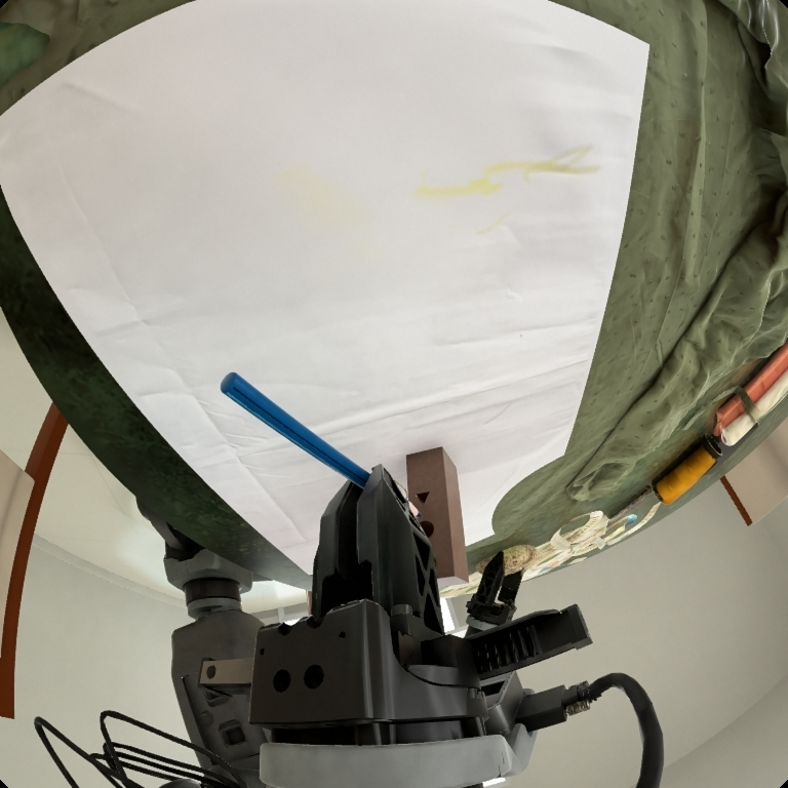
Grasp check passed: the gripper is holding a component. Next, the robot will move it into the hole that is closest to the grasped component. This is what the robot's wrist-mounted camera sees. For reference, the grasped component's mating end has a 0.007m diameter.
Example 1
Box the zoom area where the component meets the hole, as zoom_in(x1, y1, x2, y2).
zoom_in(390, 470, 500, 580)
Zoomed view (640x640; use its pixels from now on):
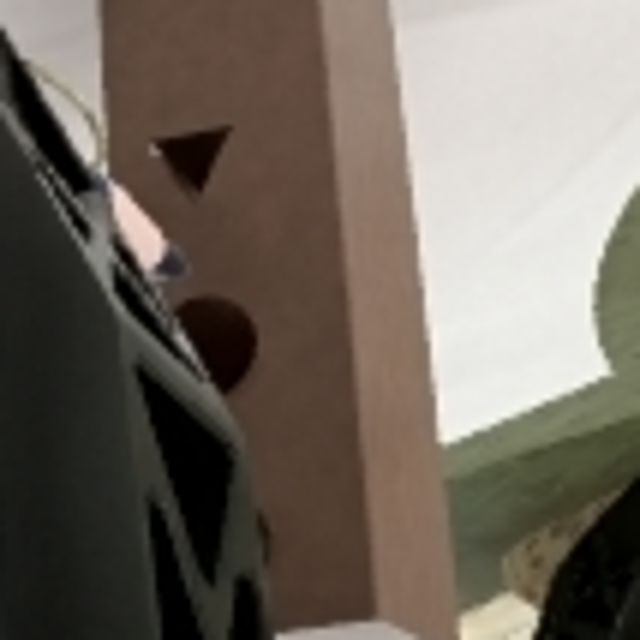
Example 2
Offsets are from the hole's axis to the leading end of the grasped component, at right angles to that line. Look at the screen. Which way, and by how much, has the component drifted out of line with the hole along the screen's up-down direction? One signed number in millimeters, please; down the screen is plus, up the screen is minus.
-3.2 mm
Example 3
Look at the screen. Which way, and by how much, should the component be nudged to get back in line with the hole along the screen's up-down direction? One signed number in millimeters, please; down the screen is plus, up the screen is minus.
+3.2 mm
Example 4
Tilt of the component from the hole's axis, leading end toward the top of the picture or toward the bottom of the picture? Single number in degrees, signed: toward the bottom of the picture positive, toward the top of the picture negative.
-1
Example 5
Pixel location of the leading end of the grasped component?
[179, 271]
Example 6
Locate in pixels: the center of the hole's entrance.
[204, 347]
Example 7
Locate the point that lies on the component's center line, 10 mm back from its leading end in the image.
[133, 242]
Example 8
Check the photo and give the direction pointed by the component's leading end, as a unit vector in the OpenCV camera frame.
[0.46, 0.52, 0.72]
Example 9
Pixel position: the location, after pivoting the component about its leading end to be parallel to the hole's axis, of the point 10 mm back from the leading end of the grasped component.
[141, 239]
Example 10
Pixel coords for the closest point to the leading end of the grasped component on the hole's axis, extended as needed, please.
[153, 308]
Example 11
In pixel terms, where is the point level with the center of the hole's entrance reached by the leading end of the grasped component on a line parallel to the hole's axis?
[229, 312]
